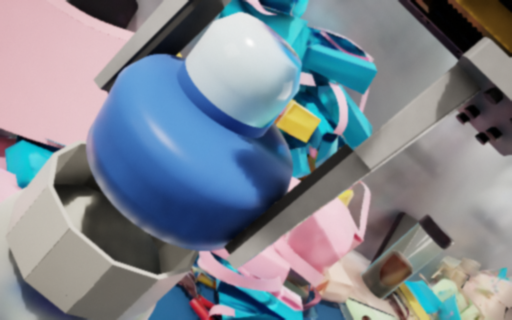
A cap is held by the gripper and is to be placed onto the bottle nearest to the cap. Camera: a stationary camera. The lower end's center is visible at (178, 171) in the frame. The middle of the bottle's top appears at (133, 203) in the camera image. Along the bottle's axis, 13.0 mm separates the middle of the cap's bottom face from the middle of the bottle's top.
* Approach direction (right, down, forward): [-0.68, 0.67, 0.30]
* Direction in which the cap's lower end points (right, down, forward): [-0.59, 0.65, 0.48]
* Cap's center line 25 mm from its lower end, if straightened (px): (228, 118)
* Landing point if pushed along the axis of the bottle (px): (153, 197)
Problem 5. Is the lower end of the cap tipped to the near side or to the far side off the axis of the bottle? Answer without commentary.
Far side
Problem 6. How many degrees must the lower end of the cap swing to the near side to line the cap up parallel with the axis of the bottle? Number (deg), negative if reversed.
11
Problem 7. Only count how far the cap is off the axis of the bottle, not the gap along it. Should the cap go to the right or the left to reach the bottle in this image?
The left
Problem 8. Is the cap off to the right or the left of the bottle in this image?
The right
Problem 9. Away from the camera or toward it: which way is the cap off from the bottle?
away
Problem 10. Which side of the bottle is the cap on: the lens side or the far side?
the far side
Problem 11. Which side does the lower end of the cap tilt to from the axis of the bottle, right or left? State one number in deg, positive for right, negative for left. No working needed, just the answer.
4
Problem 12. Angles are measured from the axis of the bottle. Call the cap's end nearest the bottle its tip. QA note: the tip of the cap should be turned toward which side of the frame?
Left
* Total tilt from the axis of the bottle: 11 deg
